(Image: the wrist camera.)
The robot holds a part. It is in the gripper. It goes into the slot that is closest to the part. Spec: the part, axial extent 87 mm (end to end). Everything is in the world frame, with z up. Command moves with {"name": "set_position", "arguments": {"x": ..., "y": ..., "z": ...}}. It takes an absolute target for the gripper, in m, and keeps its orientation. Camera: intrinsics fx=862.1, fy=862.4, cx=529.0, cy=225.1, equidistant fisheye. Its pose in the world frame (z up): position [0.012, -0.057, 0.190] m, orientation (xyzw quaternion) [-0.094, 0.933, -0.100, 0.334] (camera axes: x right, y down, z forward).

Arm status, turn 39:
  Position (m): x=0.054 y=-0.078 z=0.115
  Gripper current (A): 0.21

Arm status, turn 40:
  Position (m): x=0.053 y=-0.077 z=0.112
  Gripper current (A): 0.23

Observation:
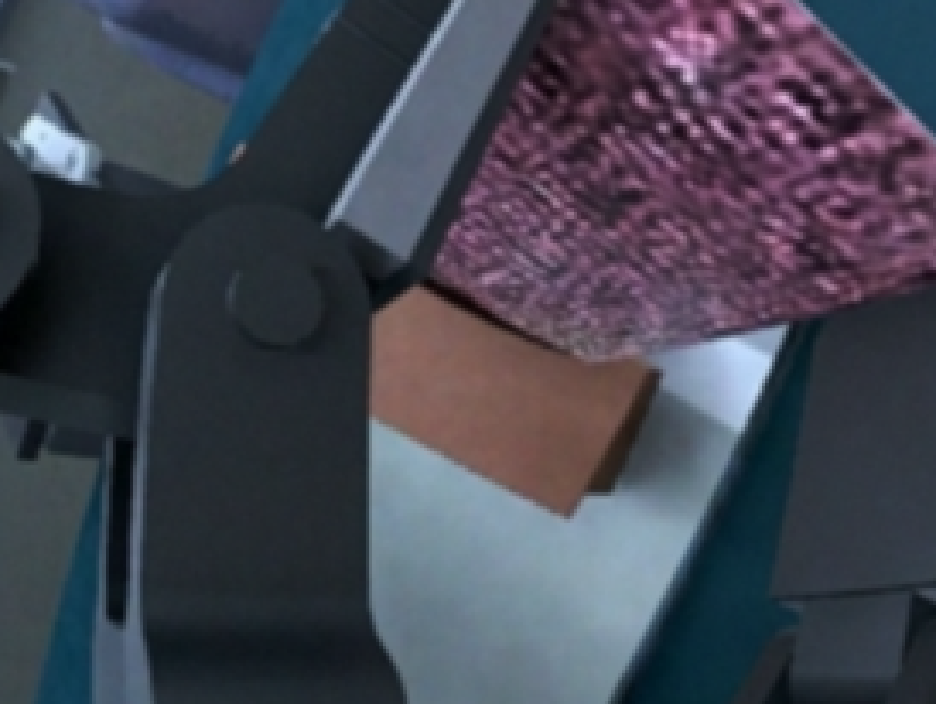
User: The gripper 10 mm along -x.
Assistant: {"name": "set_position", "arguments": {"x": 0.043, "y": -0.077, "z": 0.112}}
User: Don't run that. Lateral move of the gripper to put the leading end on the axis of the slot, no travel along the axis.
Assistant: {"name": "set_position", "arguments": {"x": 0.054, "y": -0.076, "z": 0.113}}
